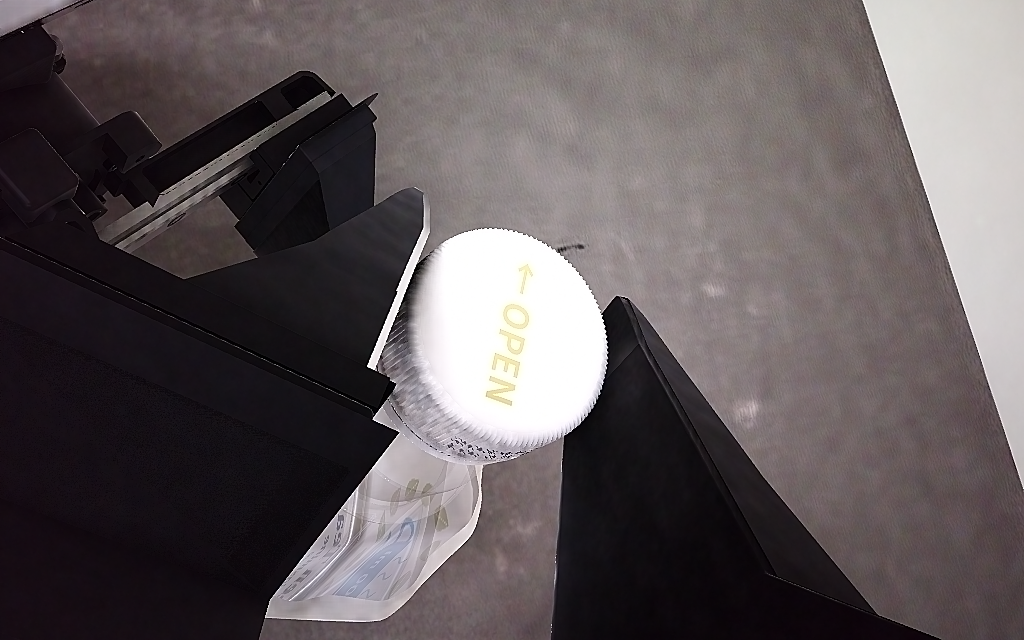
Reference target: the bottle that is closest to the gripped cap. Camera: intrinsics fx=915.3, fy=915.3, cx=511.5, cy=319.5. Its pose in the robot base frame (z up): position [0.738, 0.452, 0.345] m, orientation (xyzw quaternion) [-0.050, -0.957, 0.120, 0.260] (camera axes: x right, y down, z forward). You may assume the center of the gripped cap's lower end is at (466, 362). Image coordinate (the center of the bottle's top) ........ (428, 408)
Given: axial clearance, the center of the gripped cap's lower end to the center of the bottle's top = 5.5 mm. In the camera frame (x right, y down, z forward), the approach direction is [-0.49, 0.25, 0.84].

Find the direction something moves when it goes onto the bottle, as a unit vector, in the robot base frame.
[0.00, 0.00, -1.00]
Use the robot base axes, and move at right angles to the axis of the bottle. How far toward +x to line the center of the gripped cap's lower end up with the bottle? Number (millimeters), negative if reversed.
4.5
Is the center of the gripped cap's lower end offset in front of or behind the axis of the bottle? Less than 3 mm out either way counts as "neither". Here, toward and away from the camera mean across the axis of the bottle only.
Behind
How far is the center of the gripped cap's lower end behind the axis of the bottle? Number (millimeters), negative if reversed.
6.0
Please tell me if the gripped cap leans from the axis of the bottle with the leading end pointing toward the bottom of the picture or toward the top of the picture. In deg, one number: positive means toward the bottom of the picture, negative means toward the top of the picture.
3
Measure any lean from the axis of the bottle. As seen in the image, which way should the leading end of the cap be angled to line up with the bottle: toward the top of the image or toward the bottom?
top
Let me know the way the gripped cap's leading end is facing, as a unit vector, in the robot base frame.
[-0.02, 0.05, -1.00]
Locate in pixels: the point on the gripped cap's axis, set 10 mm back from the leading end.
(497, 342)
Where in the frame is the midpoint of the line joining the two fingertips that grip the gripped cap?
(509, 271)
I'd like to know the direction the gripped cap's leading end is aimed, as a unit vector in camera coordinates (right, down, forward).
[-0.46, 0.30, 0.84]
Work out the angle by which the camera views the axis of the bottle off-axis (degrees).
26
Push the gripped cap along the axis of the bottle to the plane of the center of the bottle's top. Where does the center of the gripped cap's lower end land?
(450, 369)
